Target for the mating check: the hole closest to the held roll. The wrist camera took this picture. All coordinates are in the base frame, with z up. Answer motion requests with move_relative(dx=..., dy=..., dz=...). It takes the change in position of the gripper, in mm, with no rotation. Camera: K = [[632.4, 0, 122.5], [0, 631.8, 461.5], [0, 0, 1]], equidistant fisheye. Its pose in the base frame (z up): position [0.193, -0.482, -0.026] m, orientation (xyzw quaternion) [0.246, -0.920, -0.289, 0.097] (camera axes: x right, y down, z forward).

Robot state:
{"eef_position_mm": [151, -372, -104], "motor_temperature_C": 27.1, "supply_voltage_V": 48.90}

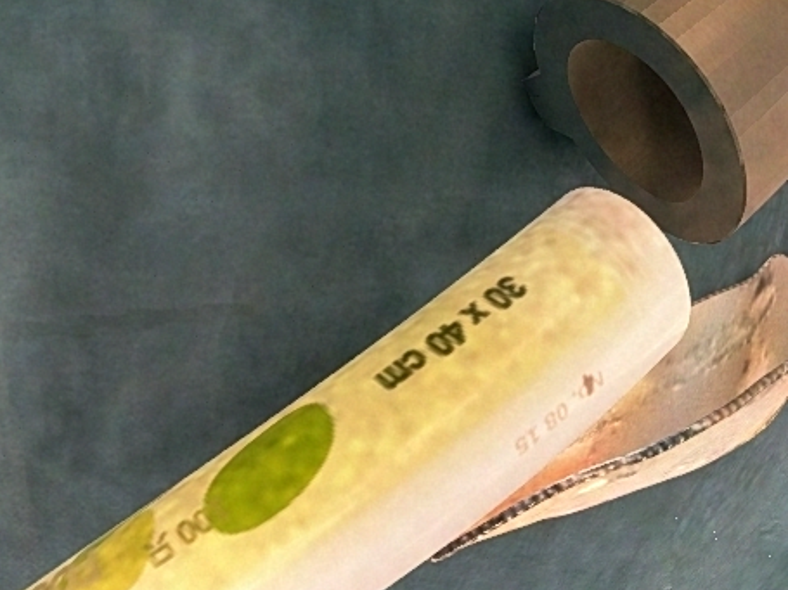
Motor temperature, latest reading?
27.1 C
